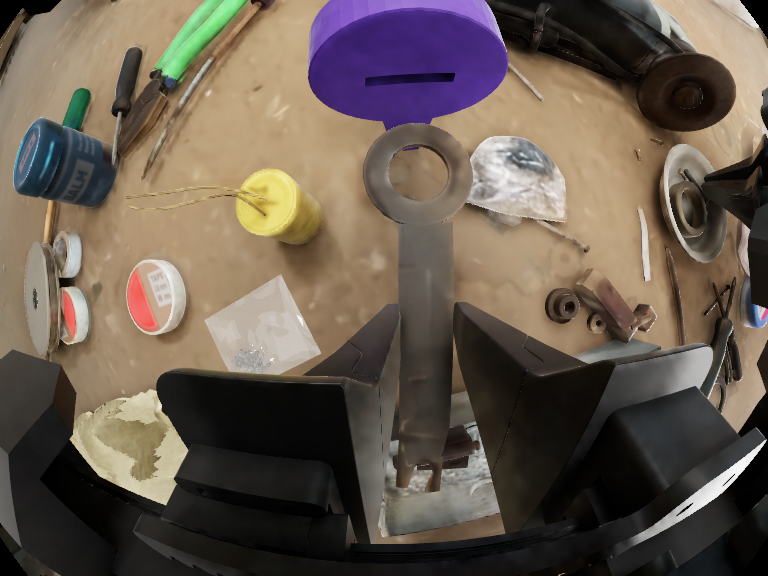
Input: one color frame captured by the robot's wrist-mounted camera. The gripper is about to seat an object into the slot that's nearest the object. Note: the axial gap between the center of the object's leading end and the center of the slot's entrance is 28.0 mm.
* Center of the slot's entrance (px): [409, 78]
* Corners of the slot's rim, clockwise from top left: [363, 78], [455, 72], [453, 81], [365, 86]
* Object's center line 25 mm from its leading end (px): [418, 187]
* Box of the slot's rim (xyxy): [363, 72, 455, 86]
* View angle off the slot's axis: 55°
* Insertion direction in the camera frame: [-0.08, -1.00, -0.04]
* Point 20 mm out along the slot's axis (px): [415, 117]
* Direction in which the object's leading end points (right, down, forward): [-0.01, -1.00, -0.05]
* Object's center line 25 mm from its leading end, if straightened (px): [423, 186]
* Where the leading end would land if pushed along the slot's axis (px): [408, 67]

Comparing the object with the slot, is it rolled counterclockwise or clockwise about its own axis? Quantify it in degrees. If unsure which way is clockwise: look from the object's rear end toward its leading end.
1° clockwise

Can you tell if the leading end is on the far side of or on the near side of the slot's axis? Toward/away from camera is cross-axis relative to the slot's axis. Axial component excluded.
Near side

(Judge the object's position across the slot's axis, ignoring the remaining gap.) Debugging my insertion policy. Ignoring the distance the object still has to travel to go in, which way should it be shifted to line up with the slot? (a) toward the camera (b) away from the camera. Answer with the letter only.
b

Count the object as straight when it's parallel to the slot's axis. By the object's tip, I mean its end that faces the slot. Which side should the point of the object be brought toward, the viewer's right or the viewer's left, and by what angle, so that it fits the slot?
The viewer's left, 4°

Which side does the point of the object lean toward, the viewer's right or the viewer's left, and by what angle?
The viewer's right, 4°

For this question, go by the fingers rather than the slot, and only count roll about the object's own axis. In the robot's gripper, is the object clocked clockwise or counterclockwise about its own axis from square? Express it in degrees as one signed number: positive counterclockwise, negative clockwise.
0
